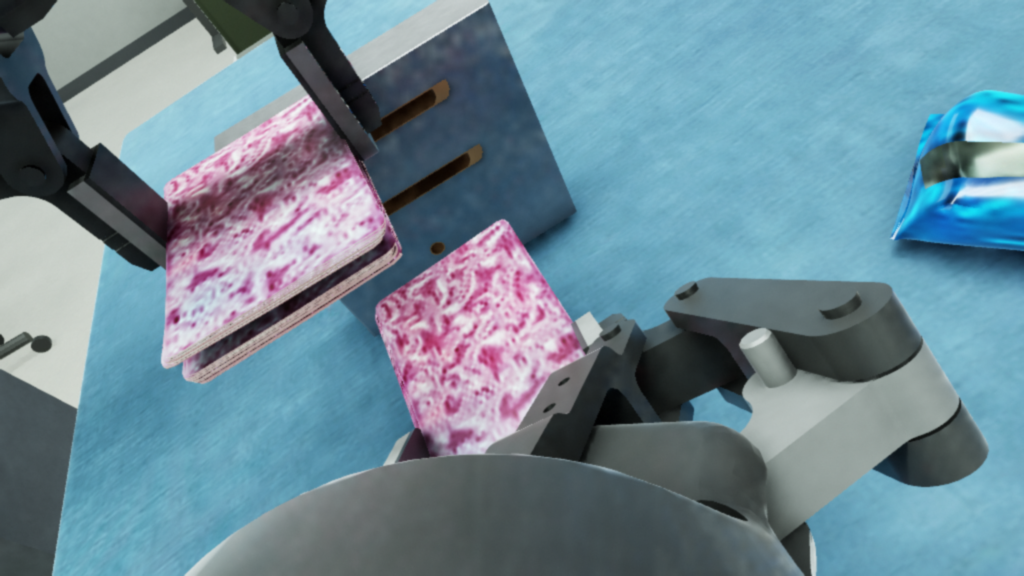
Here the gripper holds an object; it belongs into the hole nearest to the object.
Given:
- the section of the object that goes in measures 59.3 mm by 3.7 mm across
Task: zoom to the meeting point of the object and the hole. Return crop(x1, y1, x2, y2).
crop(250, 70, 650, 470)
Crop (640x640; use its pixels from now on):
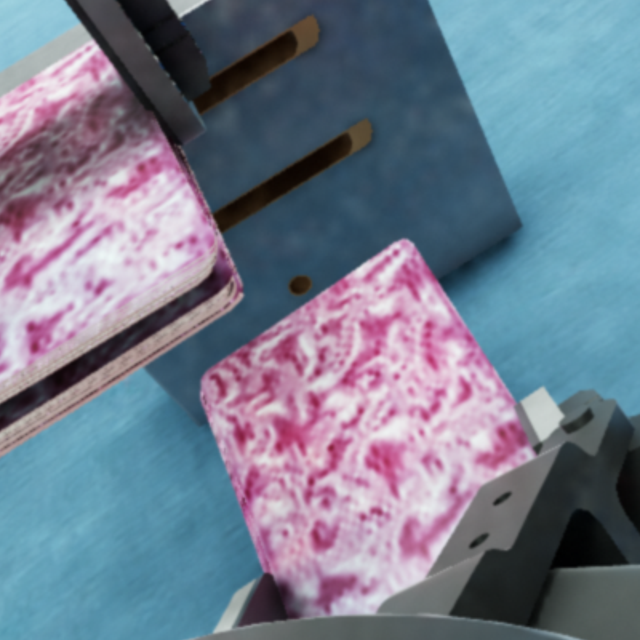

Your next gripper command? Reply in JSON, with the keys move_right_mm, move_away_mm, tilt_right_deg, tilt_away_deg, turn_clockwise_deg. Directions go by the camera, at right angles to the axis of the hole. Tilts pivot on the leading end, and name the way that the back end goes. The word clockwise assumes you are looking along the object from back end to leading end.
{"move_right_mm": -0.3, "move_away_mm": -9.8, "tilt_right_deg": 1, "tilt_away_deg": -10, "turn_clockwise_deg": 5}

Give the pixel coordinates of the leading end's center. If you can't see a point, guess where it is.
(300, 311)

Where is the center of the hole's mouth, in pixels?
(245, 206)

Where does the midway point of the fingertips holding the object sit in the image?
(420, 536)

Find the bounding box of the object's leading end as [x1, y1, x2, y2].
[199, 235, 404, 385]

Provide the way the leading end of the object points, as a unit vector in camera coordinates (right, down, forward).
[-0.40, -0.69, 0.60]

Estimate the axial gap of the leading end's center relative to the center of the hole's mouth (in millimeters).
34.2 mm

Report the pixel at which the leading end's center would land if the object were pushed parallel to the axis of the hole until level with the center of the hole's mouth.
(262, 236)
